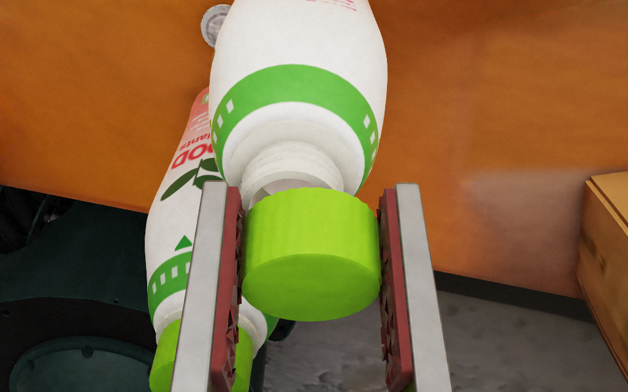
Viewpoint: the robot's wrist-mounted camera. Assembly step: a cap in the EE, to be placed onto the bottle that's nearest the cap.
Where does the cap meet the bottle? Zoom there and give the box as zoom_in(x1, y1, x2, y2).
zoom_in(200, 120, 440, 360)
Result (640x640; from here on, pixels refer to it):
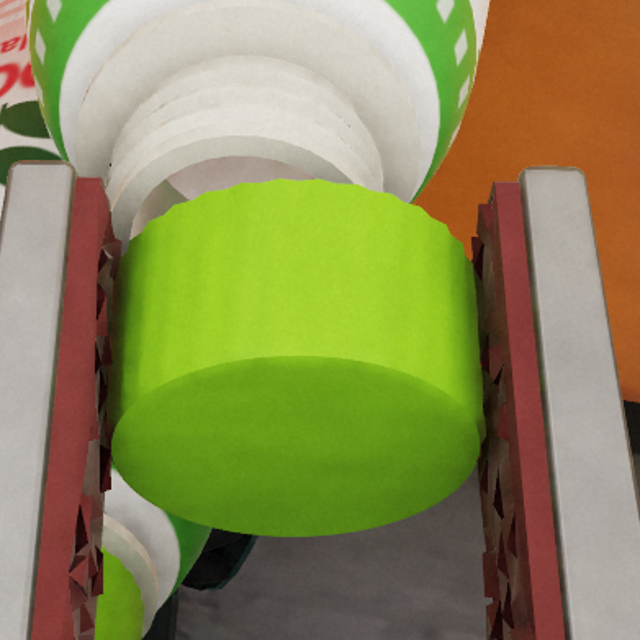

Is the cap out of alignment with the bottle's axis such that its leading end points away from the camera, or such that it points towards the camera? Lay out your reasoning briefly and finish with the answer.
Leading end at (294, 293)
10 mm back along its center line: (295, 391)
If it were straight, that would be at (294, 369)
The difference has a component of 24.5 px away from the camera
At about 9.0 px/mm, that's 24.5 / 9.0 = 2.7 mm
Its back end leans asin(2.7 / 10) = 16° that way, so its leading end points towards the camera
Answer: towards

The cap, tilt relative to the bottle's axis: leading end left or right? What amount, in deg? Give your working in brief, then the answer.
Leading end at (294, 293)
10 mm back along its center line: (295, 391)
If it were straight, that would be at (294, 369)
The difference has a component of 2.3 px right
At about 12.12 px/mm, that's 2.3 / 12.12 = 0.2 mm
Its back end leans asin(0.2 / 10) = 1° that way, so its leading end points left
Answer: left, 1°

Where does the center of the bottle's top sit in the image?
(242, 249)

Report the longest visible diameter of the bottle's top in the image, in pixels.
272 px

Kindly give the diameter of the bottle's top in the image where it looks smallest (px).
214 px

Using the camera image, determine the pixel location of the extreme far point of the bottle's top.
(240, 352)

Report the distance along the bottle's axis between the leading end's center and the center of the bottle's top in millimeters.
6.5 mm

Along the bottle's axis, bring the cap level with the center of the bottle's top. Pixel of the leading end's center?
(295, 248)
